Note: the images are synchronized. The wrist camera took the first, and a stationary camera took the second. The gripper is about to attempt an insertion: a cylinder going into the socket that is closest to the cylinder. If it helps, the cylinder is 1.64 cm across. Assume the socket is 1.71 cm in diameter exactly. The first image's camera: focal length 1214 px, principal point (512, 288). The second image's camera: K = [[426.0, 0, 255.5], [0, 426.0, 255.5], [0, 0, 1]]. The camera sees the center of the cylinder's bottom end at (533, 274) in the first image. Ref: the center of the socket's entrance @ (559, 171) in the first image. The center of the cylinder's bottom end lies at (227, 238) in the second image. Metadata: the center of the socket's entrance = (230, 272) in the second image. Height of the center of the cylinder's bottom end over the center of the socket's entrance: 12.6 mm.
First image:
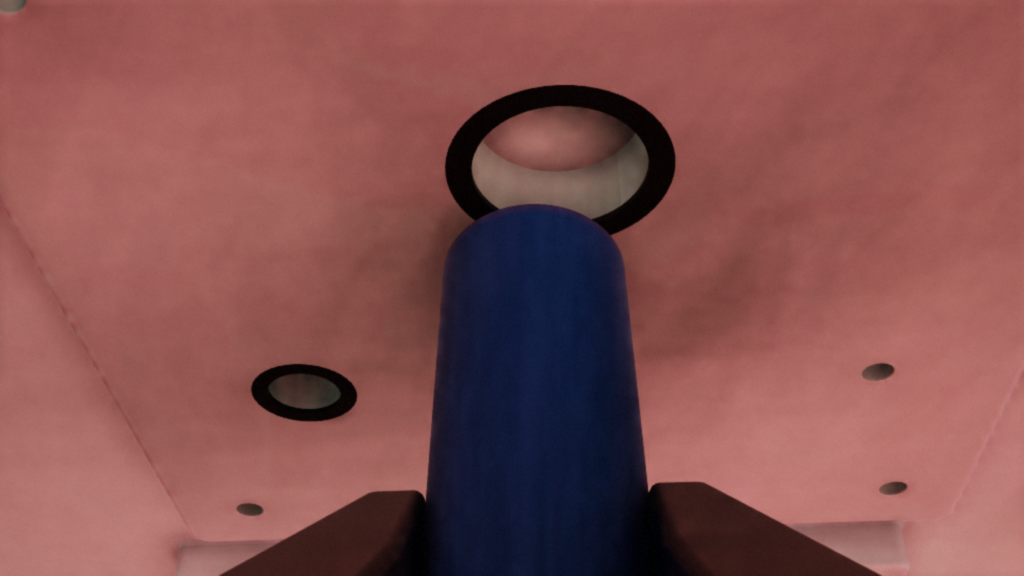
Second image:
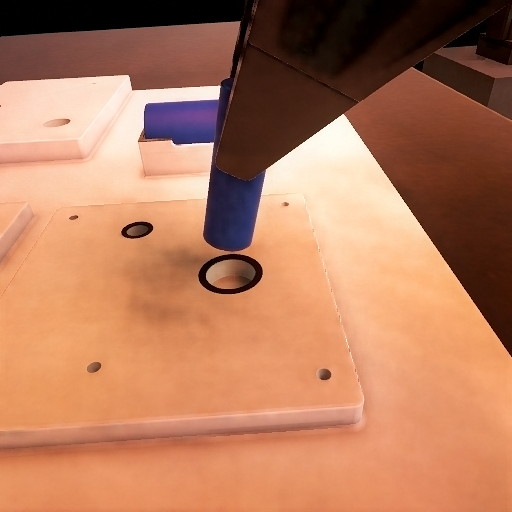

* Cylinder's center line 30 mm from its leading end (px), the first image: (537, 540)
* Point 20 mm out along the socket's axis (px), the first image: (567, 339)
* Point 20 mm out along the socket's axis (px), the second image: (225, 223)
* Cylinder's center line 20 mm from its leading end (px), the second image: (236, 183)
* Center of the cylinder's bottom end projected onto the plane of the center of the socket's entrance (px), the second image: (230, 267)
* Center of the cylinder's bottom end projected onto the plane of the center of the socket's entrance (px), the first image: (531, 172)
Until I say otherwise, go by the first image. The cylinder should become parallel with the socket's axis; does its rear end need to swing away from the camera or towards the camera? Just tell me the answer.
Away
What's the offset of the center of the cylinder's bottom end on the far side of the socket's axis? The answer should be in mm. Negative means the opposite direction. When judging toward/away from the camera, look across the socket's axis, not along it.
+0.1
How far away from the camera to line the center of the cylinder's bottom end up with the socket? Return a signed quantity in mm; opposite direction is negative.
-0.1
